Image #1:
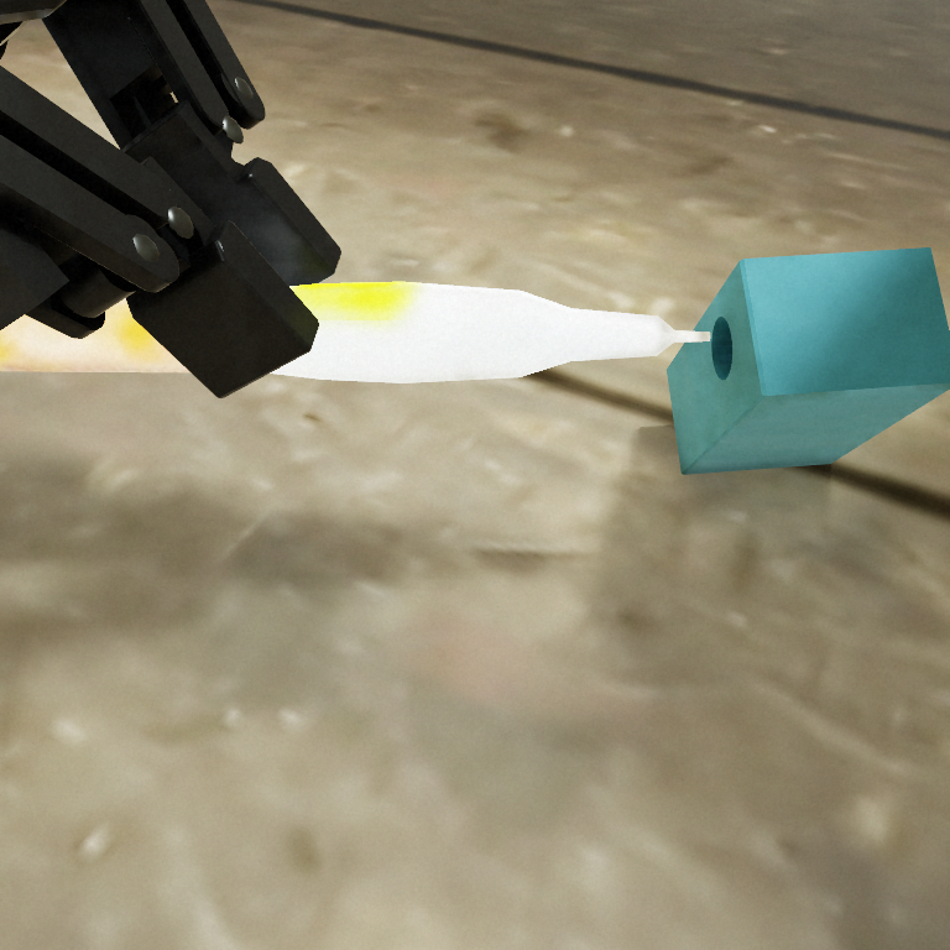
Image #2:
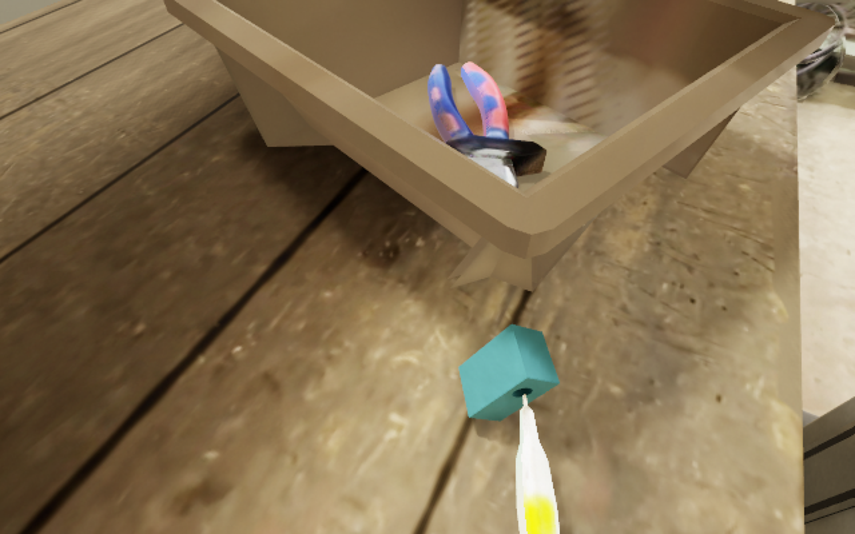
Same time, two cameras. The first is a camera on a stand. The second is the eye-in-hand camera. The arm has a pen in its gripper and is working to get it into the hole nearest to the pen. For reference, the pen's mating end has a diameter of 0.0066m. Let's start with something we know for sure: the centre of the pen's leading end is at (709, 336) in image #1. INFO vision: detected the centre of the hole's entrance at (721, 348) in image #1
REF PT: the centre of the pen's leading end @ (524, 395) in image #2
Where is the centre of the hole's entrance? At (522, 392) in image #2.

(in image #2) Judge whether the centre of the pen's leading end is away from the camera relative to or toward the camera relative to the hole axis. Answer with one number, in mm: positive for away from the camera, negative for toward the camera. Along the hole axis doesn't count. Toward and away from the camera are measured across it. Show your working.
Image #2: leading end at (524, 395), hole at (522, 392)
Image #1: leading end at (709, 336), hole at (721, 348)
Let g be the gap along the axis, d the offset away from image #2's camera, and s the offset to the right in image #2
s ≈ 0.6 mm
In image #2 it looks 1.3 mm out along the axis: 0.93 g + 0.38 d = 1.3
In image #1 it looks -1.9 mm across the axis (down is positive): 0.93 d + 0.37 s = -1.9
Solving: g = 2.3 mm, d = -2.3 mm
=> -2.3
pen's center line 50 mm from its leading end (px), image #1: (381, 333)
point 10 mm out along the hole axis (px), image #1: (657, 352)
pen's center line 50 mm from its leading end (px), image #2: (538, 517)
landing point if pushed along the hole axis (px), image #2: (523, 390)
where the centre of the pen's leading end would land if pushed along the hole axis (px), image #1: (724, 335)

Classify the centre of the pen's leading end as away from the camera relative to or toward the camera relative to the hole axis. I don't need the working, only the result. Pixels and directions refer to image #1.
toward

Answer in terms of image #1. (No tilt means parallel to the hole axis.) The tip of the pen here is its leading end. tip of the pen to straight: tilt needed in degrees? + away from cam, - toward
+8°

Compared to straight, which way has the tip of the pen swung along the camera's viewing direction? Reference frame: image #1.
Toward the camera
